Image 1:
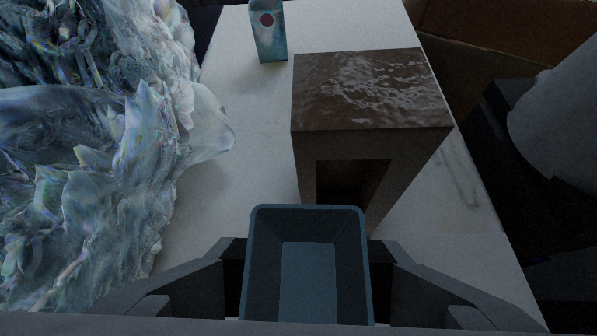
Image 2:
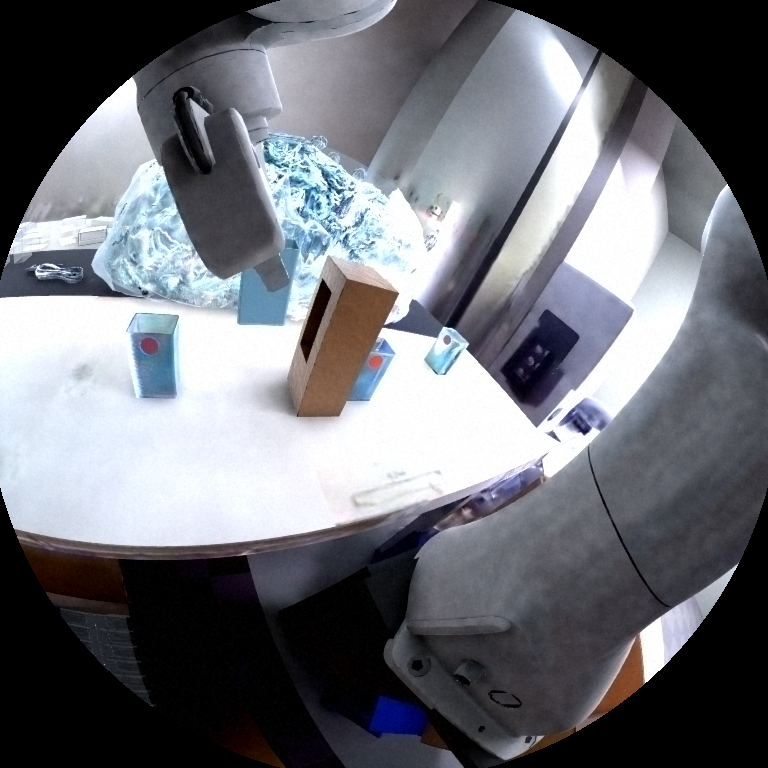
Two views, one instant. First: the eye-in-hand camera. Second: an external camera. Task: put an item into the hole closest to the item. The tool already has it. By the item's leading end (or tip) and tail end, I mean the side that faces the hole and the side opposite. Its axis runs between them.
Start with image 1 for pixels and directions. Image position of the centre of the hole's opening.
[345, 194]
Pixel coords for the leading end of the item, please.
[307, 228]
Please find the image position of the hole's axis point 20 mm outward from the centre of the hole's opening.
[348, 231]
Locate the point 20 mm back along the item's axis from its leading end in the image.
[307, 283]
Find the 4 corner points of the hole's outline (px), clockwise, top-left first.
[315, 160], [392, 158], [363, 215], [316, 216]
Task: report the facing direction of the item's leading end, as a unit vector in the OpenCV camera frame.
[0.03, -0.90, 0.43]
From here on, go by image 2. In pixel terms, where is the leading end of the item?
[289, 283]
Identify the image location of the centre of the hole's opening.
[313, 321]
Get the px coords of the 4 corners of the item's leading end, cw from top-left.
[296, 239], [301, 250], [285, 326], [281, 309]
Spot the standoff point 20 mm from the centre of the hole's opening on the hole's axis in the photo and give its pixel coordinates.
[291, 318]
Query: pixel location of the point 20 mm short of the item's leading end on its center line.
[266, 281]
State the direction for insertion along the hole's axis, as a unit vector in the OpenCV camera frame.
[0.82, 0.04, 0.58]
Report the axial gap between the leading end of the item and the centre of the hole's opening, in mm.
24.7
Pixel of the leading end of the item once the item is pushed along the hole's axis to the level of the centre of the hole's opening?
[317, 288]
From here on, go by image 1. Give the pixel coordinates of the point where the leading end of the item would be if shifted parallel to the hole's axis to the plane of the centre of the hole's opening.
[307, 174]
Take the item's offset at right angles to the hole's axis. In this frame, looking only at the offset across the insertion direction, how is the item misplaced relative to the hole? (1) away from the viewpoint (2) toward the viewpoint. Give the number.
2
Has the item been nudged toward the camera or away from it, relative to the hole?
Toward it
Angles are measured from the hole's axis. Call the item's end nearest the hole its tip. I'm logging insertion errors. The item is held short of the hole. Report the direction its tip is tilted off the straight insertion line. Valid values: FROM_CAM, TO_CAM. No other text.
TO_CAM
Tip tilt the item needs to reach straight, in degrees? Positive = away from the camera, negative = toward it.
+6°
